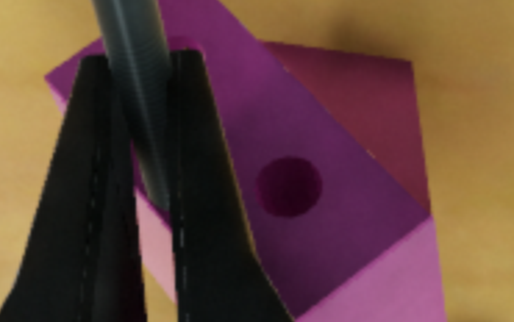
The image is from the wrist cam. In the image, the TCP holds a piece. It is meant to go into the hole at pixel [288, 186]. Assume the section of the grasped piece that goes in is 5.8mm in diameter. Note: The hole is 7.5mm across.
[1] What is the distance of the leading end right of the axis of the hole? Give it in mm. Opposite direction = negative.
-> -12
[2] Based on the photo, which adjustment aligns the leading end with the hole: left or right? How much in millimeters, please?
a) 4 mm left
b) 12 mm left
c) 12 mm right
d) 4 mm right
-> c
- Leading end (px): (174, 190)
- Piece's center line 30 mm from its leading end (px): (131, 25)
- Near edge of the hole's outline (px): (299, 216)
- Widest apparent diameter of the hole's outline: 70 px
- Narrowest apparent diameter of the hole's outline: 60 px
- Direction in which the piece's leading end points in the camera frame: [0.14, 0.61, 0.78]
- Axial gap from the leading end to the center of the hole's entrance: 4 mm
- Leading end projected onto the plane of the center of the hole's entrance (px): (182, 210)
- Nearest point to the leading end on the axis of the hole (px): (282, 166)
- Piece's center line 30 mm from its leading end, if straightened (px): (107, 34)
